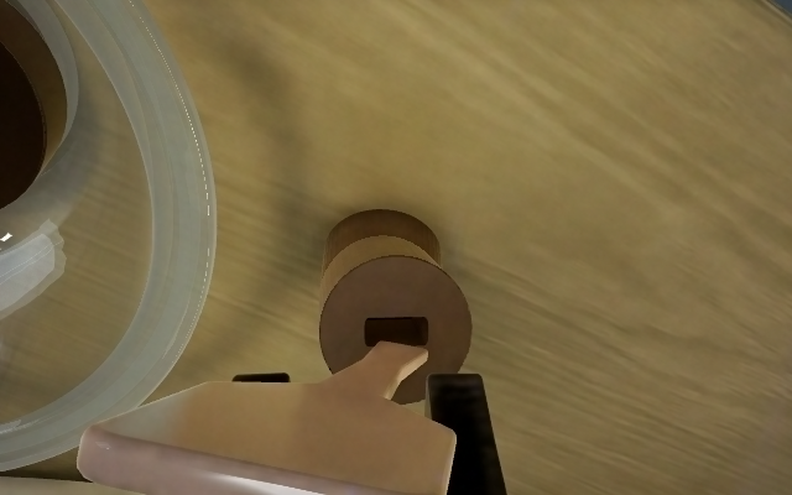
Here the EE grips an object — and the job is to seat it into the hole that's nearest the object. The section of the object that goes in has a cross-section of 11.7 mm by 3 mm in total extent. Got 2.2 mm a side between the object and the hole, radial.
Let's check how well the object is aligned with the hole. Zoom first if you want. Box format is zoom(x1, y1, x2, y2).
zoom(320, 290, 470, 440)
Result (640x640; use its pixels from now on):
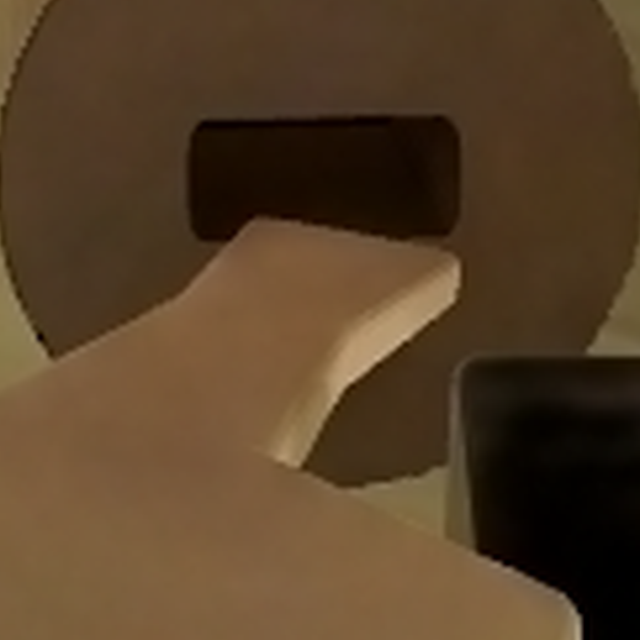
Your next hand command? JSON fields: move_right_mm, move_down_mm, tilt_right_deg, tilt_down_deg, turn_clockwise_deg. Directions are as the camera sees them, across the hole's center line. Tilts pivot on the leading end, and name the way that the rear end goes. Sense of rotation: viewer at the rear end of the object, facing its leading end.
{"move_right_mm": 0.0, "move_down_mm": -0.7, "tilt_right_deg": 9, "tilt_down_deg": 11, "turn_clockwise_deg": -11}
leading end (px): (353, 259)
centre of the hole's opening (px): (324, 179)
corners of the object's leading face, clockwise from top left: (261, 214), (456, 251), (446, 305), (250, 268)
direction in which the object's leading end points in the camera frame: [0.07, 0.07, 1.00]
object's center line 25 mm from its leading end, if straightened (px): (406, 386)
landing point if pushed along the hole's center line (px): (324, 190)
